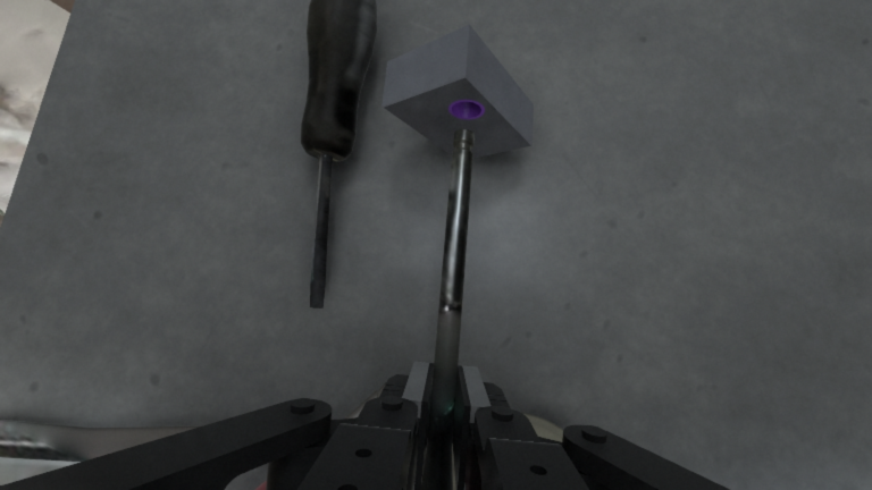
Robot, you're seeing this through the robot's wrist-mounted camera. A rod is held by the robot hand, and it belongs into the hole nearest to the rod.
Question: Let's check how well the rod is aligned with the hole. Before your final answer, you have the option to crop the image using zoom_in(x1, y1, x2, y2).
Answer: zoom_in(390, 50, 530, 190)
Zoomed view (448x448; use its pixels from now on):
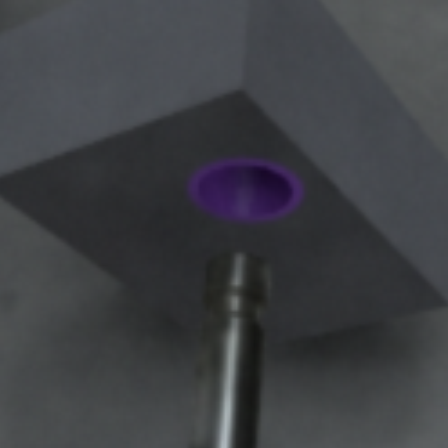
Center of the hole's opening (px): (245, 191)
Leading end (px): (237, 267)
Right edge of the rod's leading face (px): (270, 269)
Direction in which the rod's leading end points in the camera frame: [0.09, -0.96, 0.26]
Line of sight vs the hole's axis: 59°
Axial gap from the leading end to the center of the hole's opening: 10.0 mm
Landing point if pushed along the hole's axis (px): (243, 193)
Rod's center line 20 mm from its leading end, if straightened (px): (225, 422)
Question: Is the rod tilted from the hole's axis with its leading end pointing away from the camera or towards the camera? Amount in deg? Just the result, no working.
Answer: Away, 4°
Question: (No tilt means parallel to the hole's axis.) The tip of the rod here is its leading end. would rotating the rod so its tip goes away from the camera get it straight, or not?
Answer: no
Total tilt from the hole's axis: 4°
